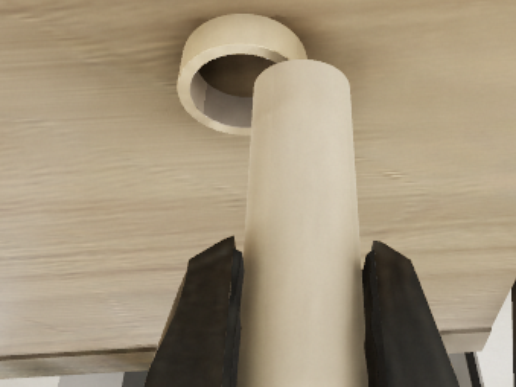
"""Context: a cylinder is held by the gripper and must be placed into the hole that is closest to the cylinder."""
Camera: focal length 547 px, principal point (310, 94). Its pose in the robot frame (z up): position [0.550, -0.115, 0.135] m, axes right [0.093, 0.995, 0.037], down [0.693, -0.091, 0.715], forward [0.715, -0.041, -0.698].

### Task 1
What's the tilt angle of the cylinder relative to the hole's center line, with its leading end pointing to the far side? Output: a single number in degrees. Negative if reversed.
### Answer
-8
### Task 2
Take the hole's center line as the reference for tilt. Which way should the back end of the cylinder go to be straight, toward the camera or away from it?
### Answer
Toward the camera, by 8°.
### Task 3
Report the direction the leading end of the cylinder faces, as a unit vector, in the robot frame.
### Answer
[-0.13, 0.04, -0.99]
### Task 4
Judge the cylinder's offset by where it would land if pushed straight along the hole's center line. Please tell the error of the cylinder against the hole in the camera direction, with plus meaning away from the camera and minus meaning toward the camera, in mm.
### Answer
-5.6 mm
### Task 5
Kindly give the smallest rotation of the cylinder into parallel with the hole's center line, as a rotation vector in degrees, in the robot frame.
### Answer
[-2, -7, 0]
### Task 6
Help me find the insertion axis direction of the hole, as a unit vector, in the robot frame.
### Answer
[0.00, 0.00, -1.00]
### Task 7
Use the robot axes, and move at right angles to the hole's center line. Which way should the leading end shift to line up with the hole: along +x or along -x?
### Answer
+x
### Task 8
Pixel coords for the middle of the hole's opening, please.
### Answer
(243, 93)
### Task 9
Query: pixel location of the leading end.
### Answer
(301, 89)
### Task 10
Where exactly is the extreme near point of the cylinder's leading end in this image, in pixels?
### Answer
(304, 58)
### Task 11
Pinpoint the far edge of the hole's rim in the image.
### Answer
(244, 128)
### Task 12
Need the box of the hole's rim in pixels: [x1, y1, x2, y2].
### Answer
[190, 54, 294, 127]
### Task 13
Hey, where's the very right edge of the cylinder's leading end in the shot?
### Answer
(349, 91)
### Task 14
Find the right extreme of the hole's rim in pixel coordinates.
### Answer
(295, 94)
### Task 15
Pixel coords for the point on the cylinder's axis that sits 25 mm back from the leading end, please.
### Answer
(302, 161)
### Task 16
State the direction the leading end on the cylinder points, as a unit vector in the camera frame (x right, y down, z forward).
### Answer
[-0.01, -0.80, 0.60]
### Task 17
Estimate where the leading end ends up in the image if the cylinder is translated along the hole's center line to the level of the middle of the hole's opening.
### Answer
(301, 81)
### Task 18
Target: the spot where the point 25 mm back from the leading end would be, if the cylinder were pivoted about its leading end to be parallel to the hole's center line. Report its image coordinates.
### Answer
(304, 154)
